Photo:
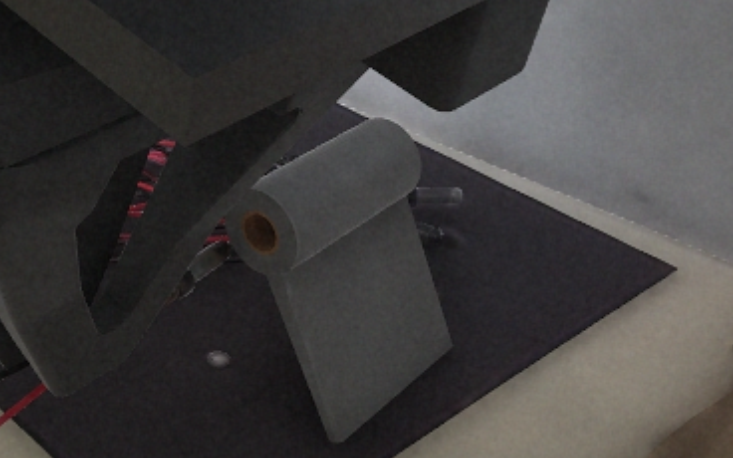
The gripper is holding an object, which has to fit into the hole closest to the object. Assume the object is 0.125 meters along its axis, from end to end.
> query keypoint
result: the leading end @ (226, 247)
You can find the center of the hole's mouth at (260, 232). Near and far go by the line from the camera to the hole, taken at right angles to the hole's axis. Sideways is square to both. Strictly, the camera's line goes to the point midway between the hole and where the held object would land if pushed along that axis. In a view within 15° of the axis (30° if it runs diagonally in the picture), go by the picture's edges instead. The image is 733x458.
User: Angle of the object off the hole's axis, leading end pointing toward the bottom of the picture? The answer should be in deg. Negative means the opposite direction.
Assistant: -4
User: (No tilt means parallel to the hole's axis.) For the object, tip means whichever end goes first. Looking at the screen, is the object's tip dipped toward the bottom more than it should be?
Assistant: No
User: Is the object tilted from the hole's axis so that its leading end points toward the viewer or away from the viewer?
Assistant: toward
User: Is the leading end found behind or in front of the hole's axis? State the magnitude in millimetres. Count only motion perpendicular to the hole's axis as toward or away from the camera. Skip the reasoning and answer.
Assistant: 9.3 mm behind
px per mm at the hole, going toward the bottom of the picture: 5.7
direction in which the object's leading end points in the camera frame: [0.63, -0.44, 0.64]
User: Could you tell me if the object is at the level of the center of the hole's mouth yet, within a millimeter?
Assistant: yes
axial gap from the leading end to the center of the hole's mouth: 0.4 mm
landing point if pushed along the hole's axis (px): (228, 246)
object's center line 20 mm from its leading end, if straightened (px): (149, 292)
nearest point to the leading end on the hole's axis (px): (258, 233)
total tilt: 5°
